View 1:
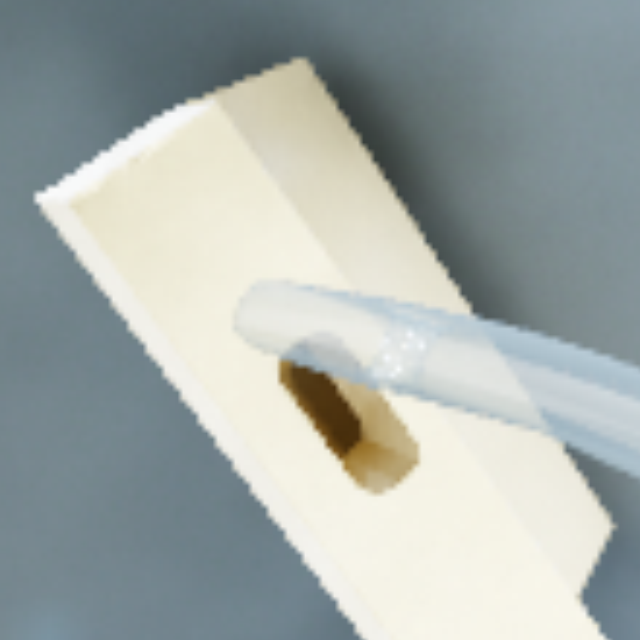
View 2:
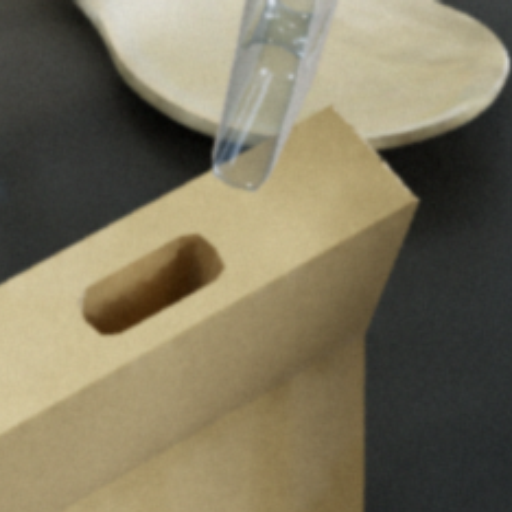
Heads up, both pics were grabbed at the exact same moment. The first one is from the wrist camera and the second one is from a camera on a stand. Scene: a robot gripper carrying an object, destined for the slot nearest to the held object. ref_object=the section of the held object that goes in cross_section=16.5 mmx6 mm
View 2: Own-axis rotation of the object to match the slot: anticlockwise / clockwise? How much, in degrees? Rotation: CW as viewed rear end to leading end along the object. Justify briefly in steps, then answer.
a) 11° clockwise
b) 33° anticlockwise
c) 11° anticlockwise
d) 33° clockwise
Across its leading end, its midline runs from (235, 118) to (285, 137)
Matched to the slot, that would run from (244, 107) to (275, 148)
So it's rolled about 33° anticlockwise
=> d
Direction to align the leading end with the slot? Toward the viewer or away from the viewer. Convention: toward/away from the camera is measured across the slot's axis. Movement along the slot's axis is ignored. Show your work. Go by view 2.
Leading end at (260, 127), slot at (151, 284)
Gap along the axis ≈ 20.2 mm
Pushed straight in, it lands at (233, 235)
Its miss has a component of 64.9 px away from the viewer
Scale that way ≈ 7.82 px/mm
Offset = 64.9 / 7.82 = 8.3 mm
=> toward
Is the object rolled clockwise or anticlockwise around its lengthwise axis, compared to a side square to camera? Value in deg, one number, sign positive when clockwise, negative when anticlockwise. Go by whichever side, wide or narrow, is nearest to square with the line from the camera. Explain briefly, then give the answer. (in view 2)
Across its leading end, its midline runs from (235, 118) to (285, 137)
Square to the camera, that would run from (233, 121) to (286, 134)
So it's rolled about 9° clockwise
=> +9
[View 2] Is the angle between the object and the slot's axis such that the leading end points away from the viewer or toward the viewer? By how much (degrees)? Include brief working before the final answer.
If it were straight, the object would be seen about 36° from end-on
It's seen about 28° from end-on
Its rear end leans 36 - 28 = 8° toward the viewer, so its leading end points away from the viewer
=> away, 8°
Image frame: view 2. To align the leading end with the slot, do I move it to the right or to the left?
left
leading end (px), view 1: (317, 333)
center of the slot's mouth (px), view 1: (349, 412)
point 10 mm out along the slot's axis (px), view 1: (371, 421)
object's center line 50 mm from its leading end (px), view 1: (550, 382)
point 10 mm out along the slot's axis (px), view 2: (160, 235)
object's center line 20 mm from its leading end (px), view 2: (287, 25)
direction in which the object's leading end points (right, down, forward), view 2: [0.05, 0.33, 0.94]
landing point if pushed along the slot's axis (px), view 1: (277, 321)
